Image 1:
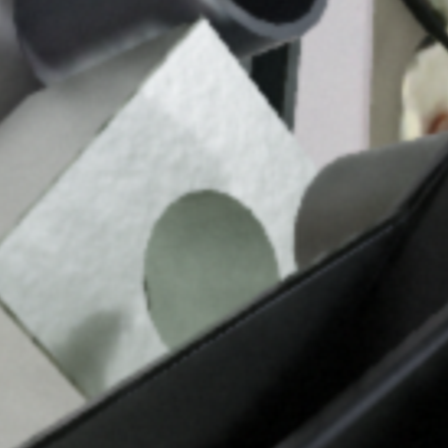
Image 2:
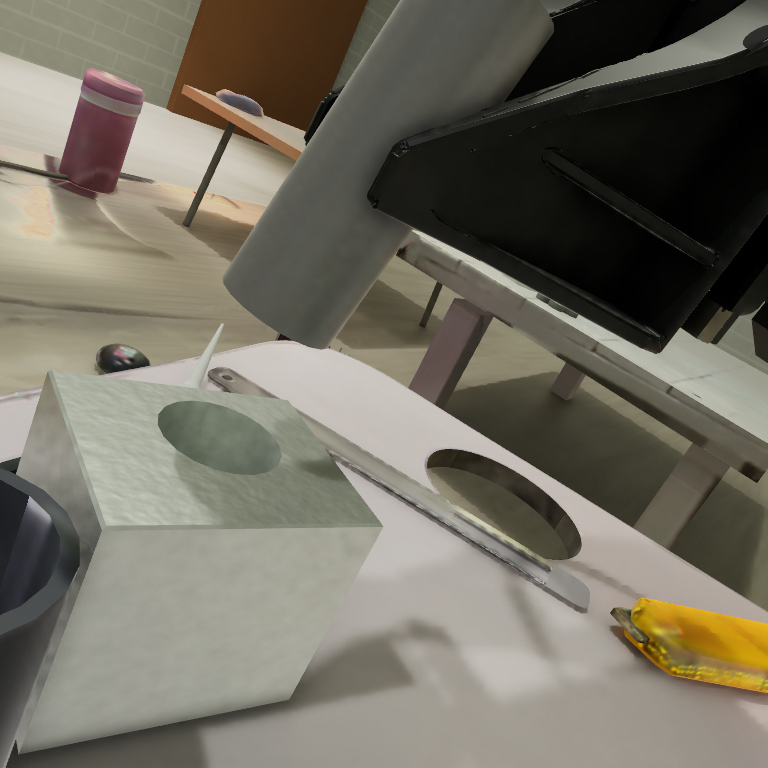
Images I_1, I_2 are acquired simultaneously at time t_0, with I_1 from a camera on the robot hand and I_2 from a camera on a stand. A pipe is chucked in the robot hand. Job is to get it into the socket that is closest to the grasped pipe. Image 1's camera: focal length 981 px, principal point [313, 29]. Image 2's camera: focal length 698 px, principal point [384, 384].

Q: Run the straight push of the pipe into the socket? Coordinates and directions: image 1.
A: No. Swing the pipe's back end 3 degrees toward the top of the picture and 10 degrees to the far side, pivoting on its leading end. Then slide it straight in.
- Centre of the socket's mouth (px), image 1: [216, 280]
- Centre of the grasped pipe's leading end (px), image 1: [370, 248]
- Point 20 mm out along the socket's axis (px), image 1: [305, 261]
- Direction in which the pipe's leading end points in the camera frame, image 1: [-0.60, 0.24, 0.76]
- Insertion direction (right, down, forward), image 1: [-0.73, 0.30, 0.62]
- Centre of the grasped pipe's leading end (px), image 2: [277, 310]
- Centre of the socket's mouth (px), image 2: [221, 435]
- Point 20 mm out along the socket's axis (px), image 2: [252, 361]
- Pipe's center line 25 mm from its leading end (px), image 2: [343, 213]
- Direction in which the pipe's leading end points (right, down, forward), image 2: [-0.58, 0.77, 0.26]
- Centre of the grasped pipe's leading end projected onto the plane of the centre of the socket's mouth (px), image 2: [224, 436]
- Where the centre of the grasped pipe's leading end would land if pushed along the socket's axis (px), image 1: [213, 280]
